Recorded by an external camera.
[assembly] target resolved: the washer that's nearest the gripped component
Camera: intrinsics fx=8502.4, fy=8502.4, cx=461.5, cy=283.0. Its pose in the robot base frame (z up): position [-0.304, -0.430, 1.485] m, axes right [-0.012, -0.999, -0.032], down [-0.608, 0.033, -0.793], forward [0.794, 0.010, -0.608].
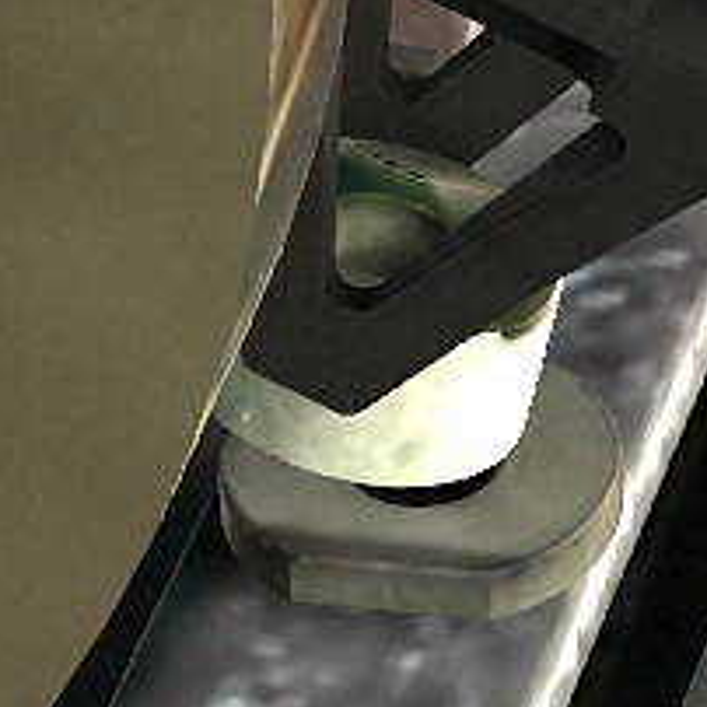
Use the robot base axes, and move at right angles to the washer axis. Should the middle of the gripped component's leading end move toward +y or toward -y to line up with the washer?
-y

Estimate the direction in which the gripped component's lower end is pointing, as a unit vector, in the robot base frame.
[-0.07, 0.25, -0.97]

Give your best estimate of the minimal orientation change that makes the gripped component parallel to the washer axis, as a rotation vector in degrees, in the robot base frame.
[-14, -4, 0]

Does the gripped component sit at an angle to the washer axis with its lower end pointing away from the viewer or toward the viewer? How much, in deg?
Toward, 4°

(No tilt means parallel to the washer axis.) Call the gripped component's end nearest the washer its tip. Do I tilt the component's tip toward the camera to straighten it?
No.

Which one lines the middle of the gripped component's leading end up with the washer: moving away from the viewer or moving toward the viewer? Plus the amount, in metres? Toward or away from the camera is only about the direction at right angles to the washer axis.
Toward, 0.003 m

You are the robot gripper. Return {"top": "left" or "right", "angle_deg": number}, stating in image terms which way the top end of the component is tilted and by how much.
{"top": "right", "angle_deg": 15}

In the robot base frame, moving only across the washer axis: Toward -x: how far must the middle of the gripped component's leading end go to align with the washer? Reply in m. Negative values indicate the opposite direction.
0.003

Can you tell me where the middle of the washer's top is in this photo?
(421, 456)

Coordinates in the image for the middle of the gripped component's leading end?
(351, 384)

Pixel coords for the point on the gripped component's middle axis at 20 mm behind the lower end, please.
(389, 240)

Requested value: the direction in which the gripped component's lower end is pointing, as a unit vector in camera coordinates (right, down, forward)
[-0.22, 0.82, 0.54]

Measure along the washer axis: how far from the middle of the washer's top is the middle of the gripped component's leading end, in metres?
0.008 m

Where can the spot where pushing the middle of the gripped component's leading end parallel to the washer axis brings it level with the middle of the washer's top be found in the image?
(354, 442)

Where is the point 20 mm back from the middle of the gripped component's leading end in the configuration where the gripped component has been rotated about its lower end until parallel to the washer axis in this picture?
(344, 244)

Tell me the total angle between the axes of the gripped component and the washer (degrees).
15°
